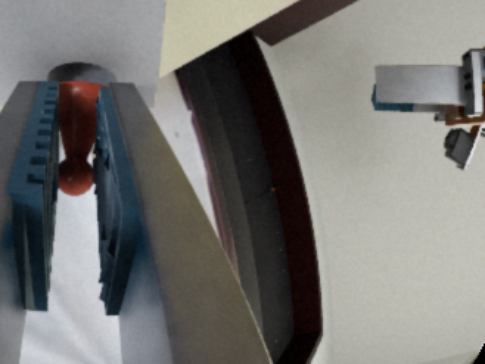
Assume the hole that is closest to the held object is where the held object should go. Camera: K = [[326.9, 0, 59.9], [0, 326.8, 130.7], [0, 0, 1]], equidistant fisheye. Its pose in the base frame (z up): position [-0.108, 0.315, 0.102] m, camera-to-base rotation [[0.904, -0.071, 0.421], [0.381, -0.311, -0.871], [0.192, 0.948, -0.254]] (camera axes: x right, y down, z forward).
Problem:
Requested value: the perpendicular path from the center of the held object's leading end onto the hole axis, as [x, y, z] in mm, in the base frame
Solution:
[0.5, -2.0, 0.2]
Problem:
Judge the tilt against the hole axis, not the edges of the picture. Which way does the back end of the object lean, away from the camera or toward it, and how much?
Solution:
Away from the camera, 13 degrees.
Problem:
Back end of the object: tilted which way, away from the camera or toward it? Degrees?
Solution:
Away from the camera, 13°
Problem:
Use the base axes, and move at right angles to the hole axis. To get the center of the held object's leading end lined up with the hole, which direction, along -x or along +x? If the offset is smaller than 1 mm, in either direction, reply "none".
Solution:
none
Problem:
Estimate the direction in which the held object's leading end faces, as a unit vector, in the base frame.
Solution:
[0.22, 0.21, -0.95]
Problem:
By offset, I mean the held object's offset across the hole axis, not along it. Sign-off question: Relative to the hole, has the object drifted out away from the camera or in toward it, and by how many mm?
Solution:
In toward the camera, 2.0 mm
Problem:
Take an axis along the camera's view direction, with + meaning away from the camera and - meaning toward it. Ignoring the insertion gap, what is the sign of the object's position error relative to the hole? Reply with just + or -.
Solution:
-
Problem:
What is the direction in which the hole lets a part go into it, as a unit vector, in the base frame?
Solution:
[0.32, 0.00, -0.95]
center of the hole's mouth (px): [82, 82]
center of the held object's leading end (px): [82, 90]
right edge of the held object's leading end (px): [115, 93]
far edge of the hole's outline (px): [80, 99]
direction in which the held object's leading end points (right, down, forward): [0.10, -0.98, 0.15]
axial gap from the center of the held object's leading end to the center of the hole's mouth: 3.7 mm
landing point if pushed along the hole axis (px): [83, 78]
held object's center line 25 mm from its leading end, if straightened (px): [73, 188]
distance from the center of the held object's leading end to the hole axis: 2.0 mm
